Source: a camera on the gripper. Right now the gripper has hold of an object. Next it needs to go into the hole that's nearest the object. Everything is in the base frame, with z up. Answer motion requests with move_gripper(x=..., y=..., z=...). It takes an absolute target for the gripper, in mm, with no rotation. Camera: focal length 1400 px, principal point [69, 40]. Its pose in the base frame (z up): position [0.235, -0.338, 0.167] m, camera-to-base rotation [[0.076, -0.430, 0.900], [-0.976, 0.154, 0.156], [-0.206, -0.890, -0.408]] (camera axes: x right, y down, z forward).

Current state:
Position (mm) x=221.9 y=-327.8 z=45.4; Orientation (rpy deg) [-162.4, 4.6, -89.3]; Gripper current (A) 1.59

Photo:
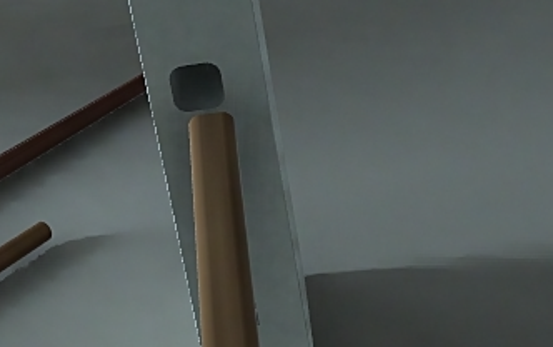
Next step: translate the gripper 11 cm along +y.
move_gripper(x=221.9, y=-217.8, z=45.4)
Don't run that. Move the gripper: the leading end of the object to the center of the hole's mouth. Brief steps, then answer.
Now at x=221.9 y=-327.8 z=45.4
Move by x=5.9 y=1.6 z=4.4
x: 221.9 + 5.9 = 227.8
y: -327.8 + 1.6 = -326.2
z: 45.4 + 4.4 = 49.8
Answer: move_gripper(x=227.8, y=-326.2, z=49.8)
